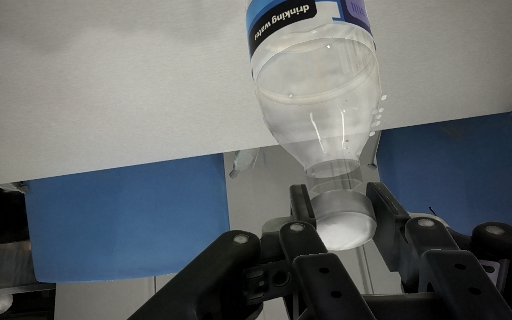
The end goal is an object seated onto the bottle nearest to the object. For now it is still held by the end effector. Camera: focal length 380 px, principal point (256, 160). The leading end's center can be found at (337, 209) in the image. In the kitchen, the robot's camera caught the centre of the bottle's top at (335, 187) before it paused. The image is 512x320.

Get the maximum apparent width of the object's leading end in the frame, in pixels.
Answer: 69
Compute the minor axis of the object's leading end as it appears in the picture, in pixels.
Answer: 40
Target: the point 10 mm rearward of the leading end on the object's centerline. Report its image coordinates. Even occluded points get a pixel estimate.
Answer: (340, 229)
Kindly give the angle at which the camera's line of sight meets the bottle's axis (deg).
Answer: 75.1
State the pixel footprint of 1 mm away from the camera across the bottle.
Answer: 0.6
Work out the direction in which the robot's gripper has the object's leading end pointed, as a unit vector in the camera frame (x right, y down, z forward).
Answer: [-0.01, -0.73, 0.69]
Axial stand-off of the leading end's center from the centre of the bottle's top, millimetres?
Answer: 10.5 mm
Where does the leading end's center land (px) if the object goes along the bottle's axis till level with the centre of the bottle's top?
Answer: (332, 186)
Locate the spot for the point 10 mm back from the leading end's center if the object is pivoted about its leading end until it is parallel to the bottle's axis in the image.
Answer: (341, 232)
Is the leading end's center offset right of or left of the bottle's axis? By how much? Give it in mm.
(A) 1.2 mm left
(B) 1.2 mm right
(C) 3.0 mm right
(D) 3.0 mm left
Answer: A
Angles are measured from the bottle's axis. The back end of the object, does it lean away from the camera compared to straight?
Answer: No
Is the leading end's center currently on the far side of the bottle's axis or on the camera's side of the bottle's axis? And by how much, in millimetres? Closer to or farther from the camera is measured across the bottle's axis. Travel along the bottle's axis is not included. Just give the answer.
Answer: 2.2 mm to the camera's side
